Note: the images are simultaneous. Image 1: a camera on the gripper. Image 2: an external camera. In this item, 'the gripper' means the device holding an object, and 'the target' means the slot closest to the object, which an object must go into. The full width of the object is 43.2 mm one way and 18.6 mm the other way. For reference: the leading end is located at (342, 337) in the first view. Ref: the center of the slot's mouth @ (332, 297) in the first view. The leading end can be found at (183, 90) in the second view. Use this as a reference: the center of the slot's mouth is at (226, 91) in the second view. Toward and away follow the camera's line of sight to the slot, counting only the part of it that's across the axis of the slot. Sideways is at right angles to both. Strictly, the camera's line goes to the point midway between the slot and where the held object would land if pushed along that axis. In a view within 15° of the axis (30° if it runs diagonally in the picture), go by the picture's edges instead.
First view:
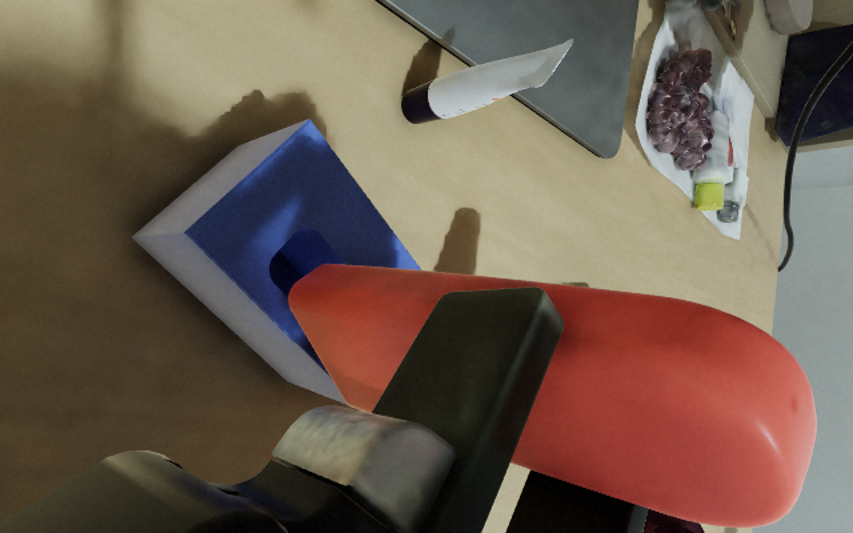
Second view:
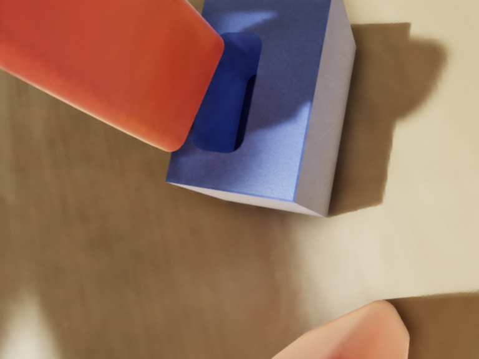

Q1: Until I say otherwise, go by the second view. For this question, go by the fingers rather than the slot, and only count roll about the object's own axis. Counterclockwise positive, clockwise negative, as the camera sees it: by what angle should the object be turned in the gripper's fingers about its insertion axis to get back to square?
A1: 14°
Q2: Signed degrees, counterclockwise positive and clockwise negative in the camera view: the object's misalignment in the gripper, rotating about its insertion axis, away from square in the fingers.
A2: -14°
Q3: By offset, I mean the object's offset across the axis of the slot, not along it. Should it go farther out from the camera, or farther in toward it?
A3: Farther in toward the camera, 6 mm.
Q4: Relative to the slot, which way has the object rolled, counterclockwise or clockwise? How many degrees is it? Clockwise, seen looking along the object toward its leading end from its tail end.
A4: clockwise, 13°
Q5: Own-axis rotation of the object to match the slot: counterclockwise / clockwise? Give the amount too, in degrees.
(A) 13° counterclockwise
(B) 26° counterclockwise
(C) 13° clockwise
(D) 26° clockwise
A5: A
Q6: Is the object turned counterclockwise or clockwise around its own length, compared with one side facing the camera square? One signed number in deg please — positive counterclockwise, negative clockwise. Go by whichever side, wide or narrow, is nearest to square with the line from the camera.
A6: 15
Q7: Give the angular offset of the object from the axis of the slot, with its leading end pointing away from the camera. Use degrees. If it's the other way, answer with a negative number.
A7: -1
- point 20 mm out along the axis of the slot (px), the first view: (370, 301)
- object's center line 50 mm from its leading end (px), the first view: (468, 364)
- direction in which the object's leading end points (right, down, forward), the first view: [-0.66, -0.01, 0.75]
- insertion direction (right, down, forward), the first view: [-0.67, -0.02, 0.74]
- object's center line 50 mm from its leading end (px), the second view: (73, 8)
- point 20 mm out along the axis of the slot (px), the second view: (200, 67)
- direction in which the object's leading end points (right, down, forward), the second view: [0.39, 0.19, 0.90]
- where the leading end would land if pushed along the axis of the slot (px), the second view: (199, 102)
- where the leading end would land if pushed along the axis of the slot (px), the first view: (321, 332)
